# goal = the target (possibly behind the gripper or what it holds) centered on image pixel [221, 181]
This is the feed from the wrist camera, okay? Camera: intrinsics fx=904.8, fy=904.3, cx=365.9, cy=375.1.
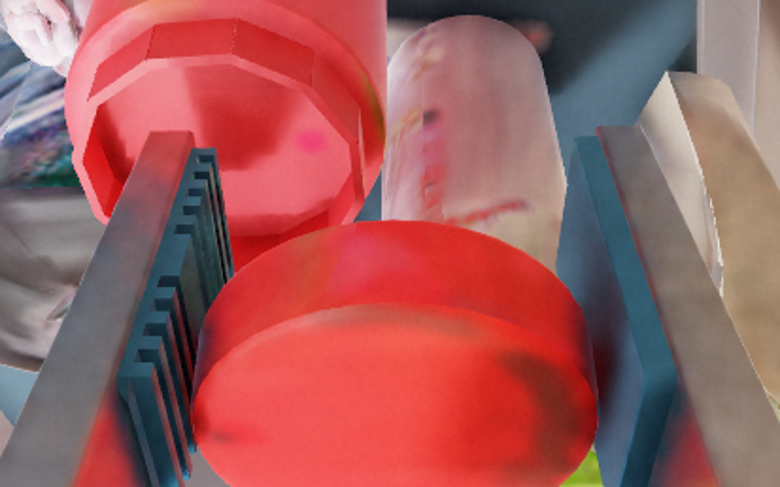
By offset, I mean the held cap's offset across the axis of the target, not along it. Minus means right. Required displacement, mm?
24 mm
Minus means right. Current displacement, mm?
-24 mm
